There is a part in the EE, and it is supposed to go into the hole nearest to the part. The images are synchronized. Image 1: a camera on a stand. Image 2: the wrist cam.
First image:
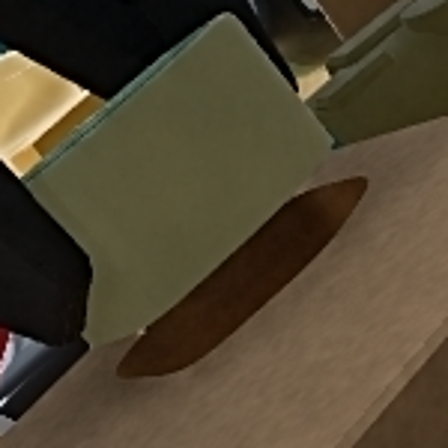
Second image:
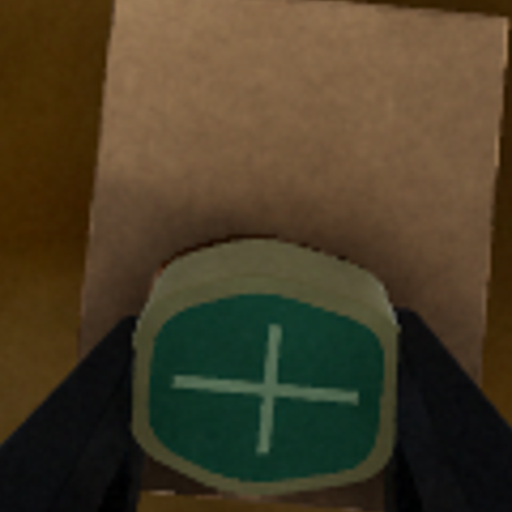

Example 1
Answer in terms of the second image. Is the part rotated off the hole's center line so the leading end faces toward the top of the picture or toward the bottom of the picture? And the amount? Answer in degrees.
5.1° up
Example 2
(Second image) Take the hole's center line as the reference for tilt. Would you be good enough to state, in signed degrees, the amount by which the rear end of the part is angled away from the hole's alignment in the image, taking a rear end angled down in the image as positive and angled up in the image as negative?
+5.1°
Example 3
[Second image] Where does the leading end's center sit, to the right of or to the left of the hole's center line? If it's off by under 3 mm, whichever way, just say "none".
none
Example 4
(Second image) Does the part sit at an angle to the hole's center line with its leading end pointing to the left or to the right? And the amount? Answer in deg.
0.4° right
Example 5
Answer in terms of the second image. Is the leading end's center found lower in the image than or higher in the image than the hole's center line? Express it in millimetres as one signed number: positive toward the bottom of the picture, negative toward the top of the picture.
-0.6
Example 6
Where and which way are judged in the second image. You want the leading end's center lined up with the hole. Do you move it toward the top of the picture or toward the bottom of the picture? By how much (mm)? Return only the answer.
0.6 mm down
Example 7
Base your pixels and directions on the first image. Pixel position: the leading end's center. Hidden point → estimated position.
[214, 240]
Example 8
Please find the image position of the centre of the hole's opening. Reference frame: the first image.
[243, 275]
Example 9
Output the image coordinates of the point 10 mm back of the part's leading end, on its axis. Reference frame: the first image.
[146, 161]
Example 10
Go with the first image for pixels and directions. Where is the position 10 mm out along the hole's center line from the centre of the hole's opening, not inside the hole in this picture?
[181, 196]
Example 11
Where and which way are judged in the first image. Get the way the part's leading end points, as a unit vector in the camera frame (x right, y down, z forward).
[0.60, 0.72, 0.34]
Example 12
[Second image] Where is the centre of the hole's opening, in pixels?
[262, 331]
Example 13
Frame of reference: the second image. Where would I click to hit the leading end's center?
[266, 336]
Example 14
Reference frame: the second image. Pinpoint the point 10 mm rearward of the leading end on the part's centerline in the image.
[266, 367]
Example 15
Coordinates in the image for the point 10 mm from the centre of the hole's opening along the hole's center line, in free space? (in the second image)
[261, 353]
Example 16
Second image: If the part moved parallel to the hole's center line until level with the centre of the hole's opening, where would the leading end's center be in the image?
[266, 326]
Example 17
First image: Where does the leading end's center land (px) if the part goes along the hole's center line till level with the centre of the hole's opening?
[243, 277]
